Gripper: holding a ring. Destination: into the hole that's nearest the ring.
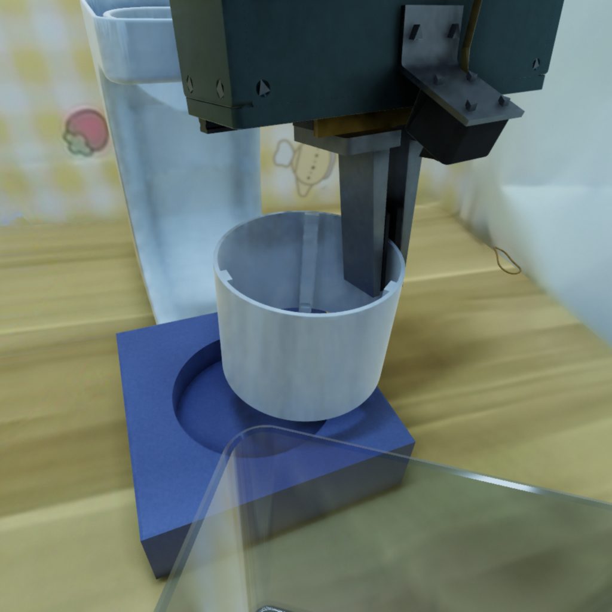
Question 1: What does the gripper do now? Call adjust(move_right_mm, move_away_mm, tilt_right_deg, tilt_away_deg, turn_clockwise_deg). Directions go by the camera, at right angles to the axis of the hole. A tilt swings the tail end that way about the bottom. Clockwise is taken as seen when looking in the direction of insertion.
adjust(-24.5, -7.9, 0, 0, 0)
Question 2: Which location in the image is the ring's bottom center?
x=302, y=355
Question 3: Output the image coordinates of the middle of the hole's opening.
x=255, y=386
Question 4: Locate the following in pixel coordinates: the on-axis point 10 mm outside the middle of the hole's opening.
x=254, y=373
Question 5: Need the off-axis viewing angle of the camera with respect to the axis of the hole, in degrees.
41.0
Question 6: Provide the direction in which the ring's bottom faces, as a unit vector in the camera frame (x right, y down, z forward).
[-0.06, 0.77, 0.63]
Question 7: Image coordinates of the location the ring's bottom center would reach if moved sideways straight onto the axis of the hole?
x=254, y=366
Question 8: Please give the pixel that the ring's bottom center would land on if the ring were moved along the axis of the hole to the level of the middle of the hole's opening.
x=301, y=375
